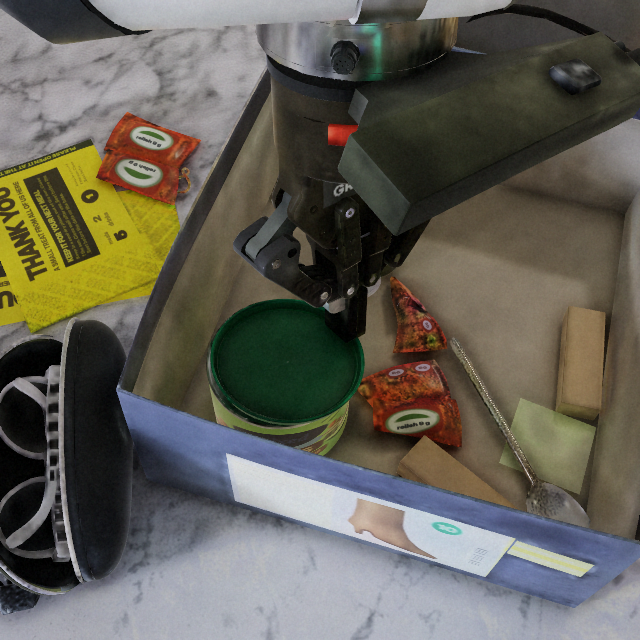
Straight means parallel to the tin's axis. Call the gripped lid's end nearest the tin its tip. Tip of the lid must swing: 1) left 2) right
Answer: 2

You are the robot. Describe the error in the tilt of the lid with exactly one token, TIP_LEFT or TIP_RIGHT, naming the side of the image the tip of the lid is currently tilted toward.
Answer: TIP_LEFT

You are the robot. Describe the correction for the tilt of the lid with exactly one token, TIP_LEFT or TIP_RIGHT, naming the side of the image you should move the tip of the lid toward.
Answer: TIP_RIGHT

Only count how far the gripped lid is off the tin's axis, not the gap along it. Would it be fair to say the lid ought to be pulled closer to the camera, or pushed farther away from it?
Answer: pushed

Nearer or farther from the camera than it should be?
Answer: nearer

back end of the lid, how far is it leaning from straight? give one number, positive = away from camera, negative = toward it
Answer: +7°

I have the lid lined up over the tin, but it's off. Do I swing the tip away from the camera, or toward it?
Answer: Away from the camera.

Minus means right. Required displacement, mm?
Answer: 4.5 mm

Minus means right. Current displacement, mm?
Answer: -4.5 mm
